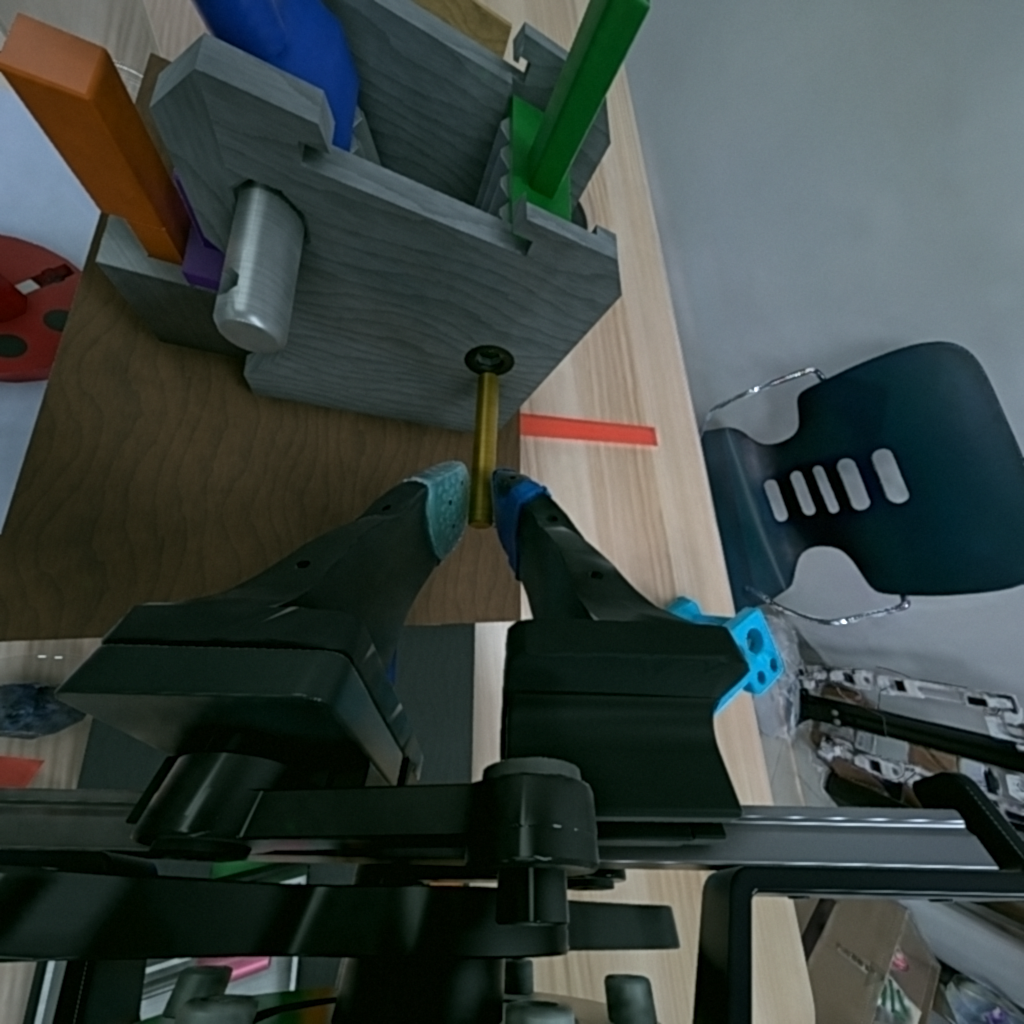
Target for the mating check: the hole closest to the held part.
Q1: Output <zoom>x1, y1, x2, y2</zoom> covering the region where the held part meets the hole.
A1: <zoom>410, 320, 560, 470</zoom>
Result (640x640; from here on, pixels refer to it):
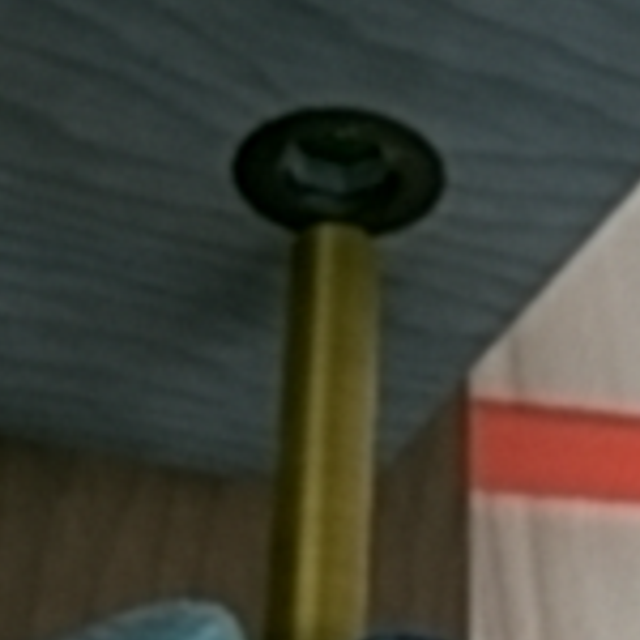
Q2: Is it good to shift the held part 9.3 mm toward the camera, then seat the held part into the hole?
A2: No. Tilt the held part's back end 10° away from the camera, pivoting on its leading end. Then make that move, and guide it straight in.
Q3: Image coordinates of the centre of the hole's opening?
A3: (340, 176)
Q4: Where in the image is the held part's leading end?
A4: (335, 252)
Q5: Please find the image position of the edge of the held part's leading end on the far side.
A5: (333, 283)
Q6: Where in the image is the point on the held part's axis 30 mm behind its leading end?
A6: (318, 539)
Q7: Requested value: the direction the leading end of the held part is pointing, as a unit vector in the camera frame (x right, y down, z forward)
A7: [0.02, -0.93, 0.37]
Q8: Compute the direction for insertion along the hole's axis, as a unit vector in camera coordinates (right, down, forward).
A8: [0.02, -0.98, 0.21]
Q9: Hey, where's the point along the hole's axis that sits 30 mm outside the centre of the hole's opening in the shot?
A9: (326, 511)
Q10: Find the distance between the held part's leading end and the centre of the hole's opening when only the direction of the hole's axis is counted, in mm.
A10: 1.1 mm
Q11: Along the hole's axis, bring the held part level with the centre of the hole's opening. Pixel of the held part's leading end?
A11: (335, 241)
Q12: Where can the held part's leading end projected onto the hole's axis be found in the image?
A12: (339, 188)
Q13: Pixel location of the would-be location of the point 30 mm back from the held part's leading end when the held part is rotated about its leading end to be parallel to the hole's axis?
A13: (322, 568)
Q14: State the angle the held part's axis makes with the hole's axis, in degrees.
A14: 10°
